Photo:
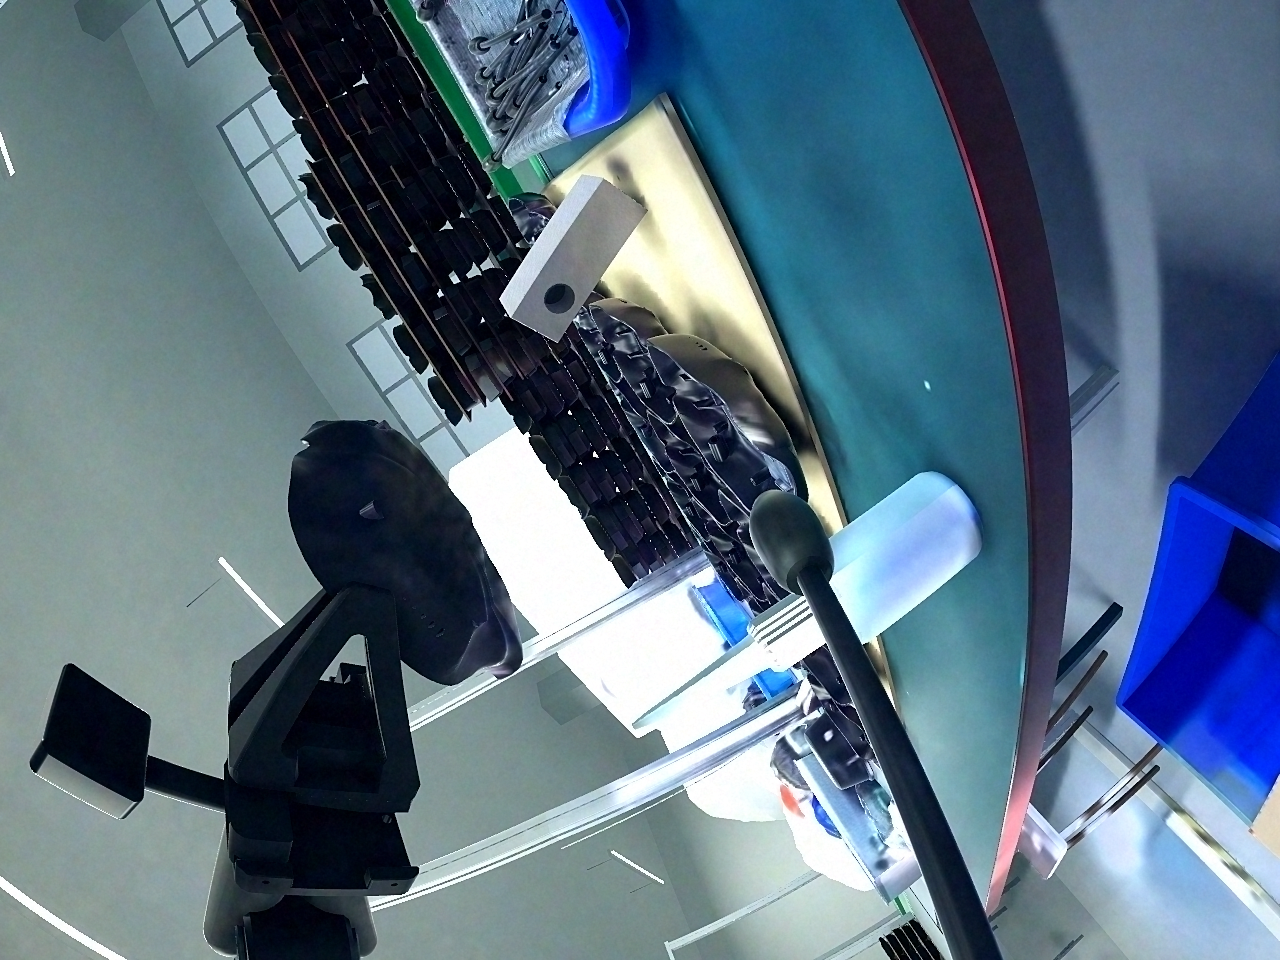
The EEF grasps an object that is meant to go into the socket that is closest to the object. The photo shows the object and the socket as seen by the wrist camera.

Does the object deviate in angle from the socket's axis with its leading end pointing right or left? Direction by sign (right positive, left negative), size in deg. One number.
+19
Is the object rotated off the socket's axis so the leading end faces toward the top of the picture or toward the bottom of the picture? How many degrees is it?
10° down
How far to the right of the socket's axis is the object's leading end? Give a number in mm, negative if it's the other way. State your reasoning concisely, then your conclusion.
Leading end at (772, 507), socket at (559, 298)
Gap along the axis ≈ 182.5 mm
Pushed straight in, it lands at (563, 295)
Its miss has a component of 4.4 px right
Scale that way ≈ 1.99 px/mm
Offset = 4.4 / 1.99 = 2.2 mm
So: +2.2
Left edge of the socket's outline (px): (544, 300)
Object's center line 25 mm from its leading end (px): (803, 569)
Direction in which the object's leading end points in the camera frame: [-0.03, -0.42, 0.91]
